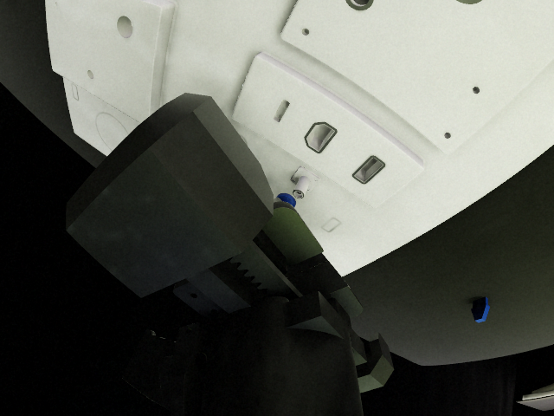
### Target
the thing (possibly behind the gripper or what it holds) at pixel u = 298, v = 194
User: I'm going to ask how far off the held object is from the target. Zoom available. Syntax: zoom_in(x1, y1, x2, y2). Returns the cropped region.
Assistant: zoom_in(220, 150, 320, 250)
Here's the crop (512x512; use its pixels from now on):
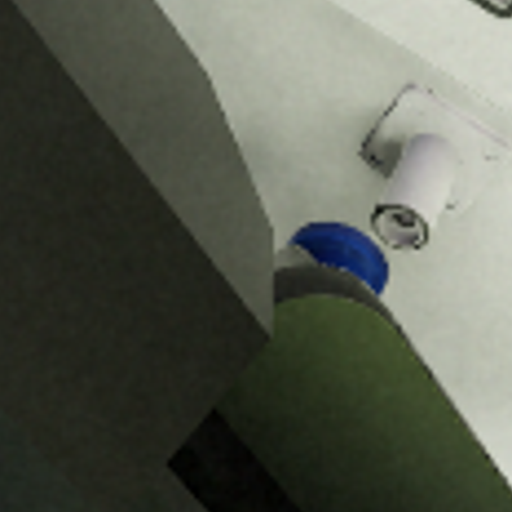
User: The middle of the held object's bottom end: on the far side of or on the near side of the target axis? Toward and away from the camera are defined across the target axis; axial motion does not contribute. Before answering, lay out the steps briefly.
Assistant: Leading end at [339, 259], target at [399, 229]
Gap along the axis ≈ 5.7 mm
Pushed straight on, it lands at [353, 230]
Its miss has a component of 21.3 px to the far side
Scale that way ≈ 4.8 px/mm
Offset = 21.3 / 4.8 = 4.4 mm
Final answer: far side
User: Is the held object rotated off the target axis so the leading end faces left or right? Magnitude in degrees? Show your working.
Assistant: Leading end at [339, 259]
10 mm back along its center line: [316, 310]
If it were straight, that would be at [313, 313]
The difference has a component of 1.7 px right
At about 7.63 px/mm, that's 1.7 / 7.63 = 0.2 mm
Its tail end leans asin(0.2 / 10) = 1° that way, so its leading end points left
Final answer: left, 1°
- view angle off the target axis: 49°
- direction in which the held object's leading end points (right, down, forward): [0.32, -0.68, 0.66]
